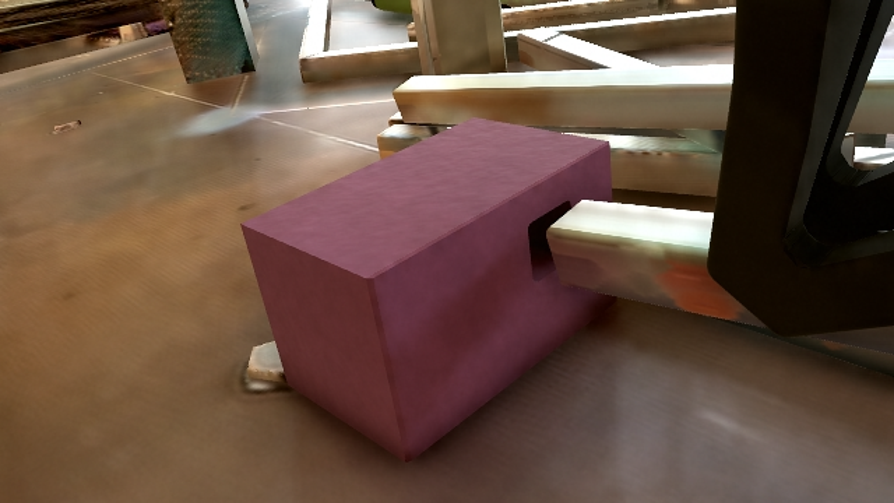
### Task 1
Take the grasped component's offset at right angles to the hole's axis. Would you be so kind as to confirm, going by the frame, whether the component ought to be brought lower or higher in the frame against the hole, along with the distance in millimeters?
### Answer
Lower, 1.0 mm

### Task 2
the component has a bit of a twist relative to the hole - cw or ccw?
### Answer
ccw

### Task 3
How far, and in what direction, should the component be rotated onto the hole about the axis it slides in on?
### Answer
7 degrees clockwise

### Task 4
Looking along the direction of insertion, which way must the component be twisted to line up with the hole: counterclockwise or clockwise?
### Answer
clockwise

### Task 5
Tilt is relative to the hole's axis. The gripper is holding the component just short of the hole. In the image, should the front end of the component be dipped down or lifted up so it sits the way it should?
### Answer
up

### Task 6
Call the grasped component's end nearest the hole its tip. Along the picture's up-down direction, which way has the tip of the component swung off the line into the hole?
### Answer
Downward

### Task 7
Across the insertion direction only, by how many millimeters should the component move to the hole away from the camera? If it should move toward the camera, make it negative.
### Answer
+2.5 mm

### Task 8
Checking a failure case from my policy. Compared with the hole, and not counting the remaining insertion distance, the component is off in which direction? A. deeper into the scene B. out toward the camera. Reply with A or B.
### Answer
B

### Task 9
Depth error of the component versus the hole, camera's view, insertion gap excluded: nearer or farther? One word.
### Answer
nearer

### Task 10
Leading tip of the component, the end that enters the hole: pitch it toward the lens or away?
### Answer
Toward the lens
